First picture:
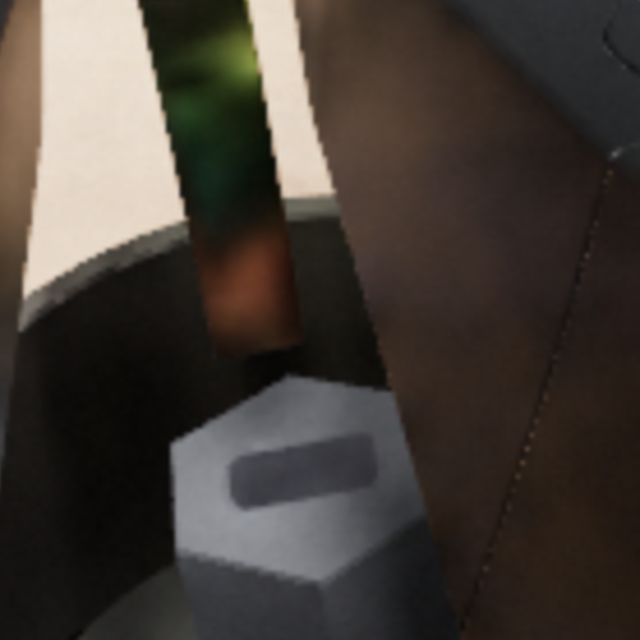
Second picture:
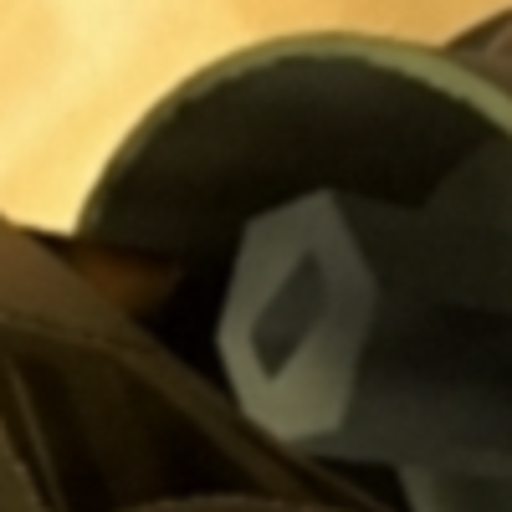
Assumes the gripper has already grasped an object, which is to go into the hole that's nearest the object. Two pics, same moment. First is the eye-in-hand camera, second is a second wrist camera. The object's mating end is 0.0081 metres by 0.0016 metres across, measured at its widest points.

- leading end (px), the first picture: (260, 351)
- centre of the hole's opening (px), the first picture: (303, 471)
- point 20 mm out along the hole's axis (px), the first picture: (272, 306)
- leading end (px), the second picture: (170, 289)
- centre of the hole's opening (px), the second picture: (289, 315)
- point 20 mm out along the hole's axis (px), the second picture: (128, 286)
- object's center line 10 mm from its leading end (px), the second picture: (88, 275)
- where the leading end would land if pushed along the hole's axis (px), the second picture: (273, 308)
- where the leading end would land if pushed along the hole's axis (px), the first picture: (281, 456)

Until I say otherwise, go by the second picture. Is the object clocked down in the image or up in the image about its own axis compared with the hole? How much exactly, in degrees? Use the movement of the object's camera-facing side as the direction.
3.7° up

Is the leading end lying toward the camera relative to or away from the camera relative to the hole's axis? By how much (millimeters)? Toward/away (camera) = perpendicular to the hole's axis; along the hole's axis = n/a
3.1 mm away

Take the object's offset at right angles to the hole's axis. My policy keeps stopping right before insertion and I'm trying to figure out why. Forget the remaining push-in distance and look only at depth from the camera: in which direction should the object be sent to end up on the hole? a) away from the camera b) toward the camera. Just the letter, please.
b

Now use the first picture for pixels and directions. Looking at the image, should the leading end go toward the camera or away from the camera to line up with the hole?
toward

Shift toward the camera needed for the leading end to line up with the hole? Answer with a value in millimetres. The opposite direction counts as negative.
2.6

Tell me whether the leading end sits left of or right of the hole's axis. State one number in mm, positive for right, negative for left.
-1.7

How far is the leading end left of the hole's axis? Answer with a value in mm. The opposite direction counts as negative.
1.7
